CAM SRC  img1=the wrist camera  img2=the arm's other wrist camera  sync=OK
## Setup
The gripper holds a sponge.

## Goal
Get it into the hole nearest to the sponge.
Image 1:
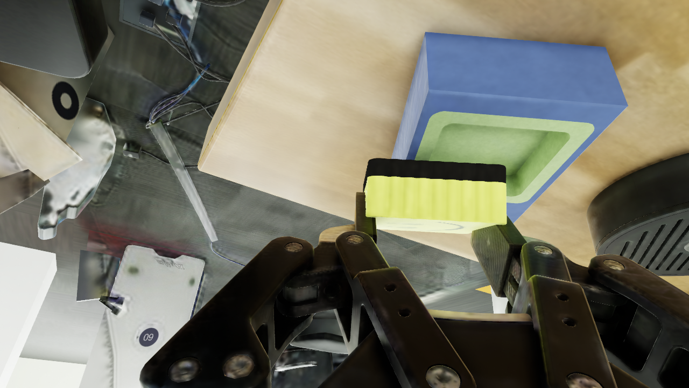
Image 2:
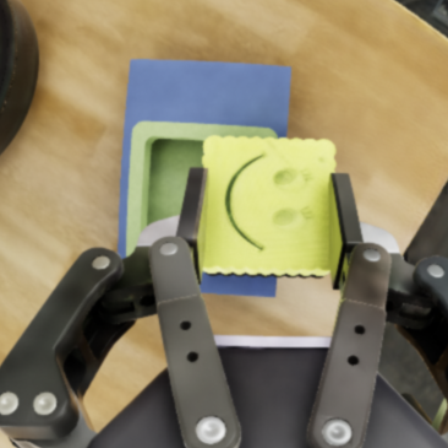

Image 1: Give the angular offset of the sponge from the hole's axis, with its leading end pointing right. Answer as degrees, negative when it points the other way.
5
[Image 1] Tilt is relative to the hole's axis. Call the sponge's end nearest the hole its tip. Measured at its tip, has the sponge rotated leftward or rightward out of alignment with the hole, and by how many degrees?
Rightward, 5°
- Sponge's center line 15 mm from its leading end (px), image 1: (424, 211)
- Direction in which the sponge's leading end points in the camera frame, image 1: [0.06, -0.98, 0.17]
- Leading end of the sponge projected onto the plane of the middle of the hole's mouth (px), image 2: (265, 213)
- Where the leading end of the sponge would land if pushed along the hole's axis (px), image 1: (424, 153)
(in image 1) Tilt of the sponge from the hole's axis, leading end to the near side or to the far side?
Near side
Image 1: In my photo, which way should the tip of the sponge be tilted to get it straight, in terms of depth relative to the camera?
Away from the camera
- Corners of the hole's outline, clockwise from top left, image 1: (444, 122), (575, 132), (518, 197), (416, 189)
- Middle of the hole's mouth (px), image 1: (486, 164)
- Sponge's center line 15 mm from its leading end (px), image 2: (268, 205)
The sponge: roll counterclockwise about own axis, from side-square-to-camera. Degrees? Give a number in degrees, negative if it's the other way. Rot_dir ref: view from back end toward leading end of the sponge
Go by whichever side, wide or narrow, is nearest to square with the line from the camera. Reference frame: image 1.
-11
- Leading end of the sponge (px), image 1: (425, 175)
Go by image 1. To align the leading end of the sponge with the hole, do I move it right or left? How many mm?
Right, 25.7 mm
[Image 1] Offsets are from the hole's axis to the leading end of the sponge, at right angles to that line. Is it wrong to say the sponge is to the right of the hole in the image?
Yes
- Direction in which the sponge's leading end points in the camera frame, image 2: [-0.05, 0.25, 0.97]
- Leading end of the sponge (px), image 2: (266, 215)
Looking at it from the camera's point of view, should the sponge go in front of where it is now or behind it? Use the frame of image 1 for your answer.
behind
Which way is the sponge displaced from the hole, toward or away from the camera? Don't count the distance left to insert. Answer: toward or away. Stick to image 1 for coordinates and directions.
toward
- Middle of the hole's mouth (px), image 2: (199, 198)
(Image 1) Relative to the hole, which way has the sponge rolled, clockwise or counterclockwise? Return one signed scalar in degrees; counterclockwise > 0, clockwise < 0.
2
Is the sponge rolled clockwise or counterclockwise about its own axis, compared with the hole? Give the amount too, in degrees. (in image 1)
Counterclockwise, 2°
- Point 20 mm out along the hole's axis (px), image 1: (491, 203)
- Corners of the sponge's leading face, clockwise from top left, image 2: (208, 155), (327, 159), (329, 278), (201, 276)
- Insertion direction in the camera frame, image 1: [0.06, -0.87, 0.50]
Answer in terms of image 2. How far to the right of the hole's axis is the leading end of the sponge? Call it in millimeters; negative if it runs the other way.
28.5
